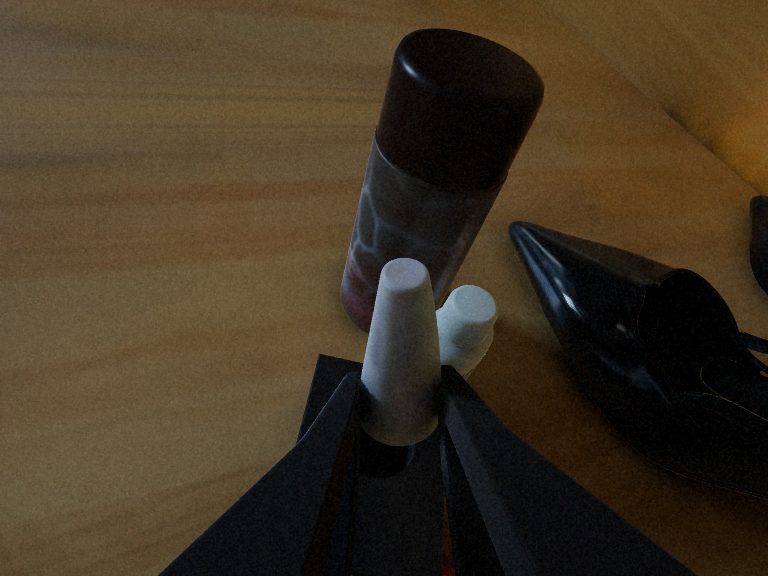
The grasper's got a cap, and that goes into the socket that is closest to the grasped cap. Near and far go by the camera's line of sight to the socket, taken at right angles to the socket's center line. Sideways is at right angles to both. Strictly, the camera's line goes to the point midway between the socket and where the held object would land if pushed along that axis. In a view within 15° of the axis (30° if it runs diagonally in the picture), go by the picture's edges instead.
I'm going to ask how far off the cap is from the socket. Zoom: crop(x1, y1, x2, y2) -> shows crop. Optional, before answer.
crop(260, 226, 610, 576)
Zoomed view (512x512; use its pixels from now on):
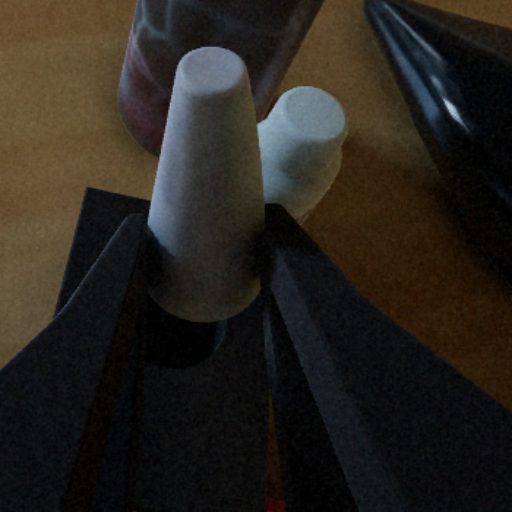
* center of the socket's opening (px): (171, 312)
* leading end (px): (202, 266)
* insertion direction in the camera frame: [-0.21, 0.61, 0.76]
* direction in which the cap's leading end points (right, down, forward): [0.00, 0.64, 0.76]
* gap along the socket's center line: 20.6 mm
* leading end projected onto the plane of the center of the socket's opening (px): (180, 306)
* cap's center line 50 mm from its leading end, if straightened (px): (289, 113)
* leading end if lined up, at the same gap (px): (193, 274)

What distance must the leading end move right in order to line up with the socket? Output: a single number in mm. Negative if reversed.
-0.9

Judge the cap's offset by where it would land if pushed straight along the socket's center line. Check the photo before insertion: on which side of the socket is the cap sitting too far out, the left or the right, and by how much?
The right, 0.9 mm

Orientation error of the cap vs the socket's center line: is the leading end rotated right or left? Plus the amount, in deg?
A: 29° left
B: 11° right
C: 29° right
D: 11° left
B

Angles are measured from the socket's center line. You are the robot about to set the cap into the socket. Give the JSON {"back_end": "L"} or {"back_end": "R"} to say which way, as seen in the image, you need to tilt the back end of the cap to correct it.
{"back_end": "R"}
